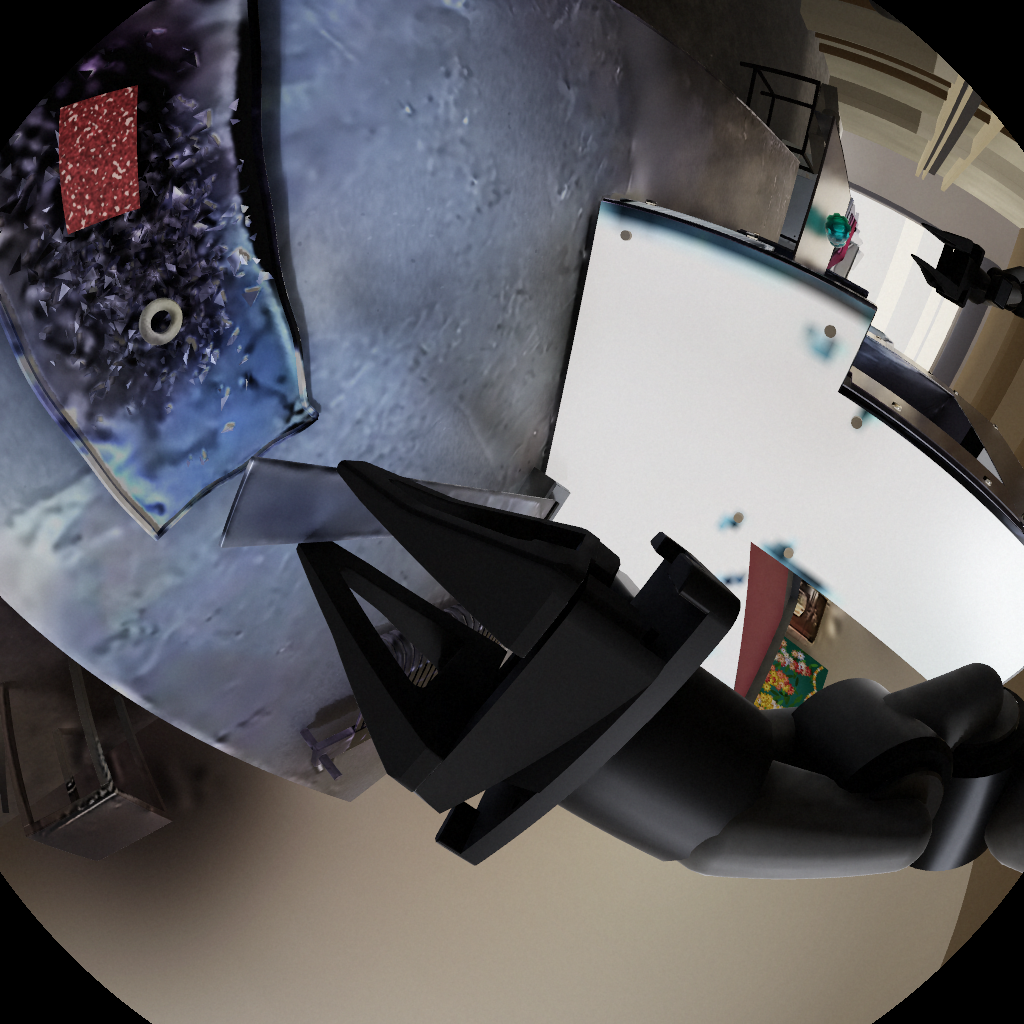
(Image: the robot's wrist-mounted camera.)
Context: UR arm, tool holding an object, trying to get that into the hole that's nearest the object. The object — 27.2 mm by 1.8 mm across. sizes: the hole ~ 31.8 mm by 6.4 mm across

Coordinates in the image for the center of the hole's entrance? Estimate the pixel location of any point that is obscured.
x=546, y=516
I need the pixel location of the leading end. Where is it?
x=546, y=512
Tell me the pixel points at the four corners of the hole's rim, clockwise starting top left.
x=553, y=499, x=559, y=503, x=540, y=533, x=533, y=529
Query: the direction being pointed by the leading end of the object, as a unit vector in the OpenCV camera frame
[0.33, 0.01, 0.94]
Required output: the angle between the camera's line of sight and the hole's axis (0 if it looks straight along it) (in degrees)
10°
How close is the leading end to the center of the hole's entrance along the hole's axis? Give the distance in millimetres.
Unclear when looking along the axis: roughly 0 to 11 mm. A look from the side would settle it.
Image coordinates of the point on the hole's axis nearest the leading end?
x=546, y=516
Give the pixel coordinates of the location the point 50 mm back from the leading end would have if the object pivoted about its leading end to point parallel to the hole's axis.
x=548, y=523
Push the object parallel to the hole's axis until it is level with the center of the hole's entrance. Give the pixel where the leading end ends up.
x=546, y=512
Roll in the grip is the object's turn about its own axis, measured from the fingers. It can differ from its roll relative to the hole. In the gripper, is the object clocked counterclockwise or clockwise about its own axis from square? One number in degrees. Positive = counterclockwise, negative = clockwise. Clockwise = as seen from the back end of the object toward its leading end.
1
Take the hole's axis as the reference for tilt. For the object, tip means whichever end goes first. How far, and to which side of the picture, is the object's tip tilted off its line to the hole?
17° to the right
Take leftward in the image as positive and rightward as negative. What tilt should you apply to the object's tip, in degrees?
17°
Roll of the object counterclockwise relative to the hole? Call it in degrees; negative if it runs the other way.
-1
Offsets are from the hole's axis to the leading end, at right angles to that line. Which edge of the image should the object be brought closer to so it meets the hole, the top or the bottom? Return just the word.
bottom
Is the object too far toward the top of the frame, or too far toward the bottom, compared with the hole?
Too far toward the top
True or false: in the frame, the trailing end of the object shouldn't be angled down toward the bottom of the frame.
False
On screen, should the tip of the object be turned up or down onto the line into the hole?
up
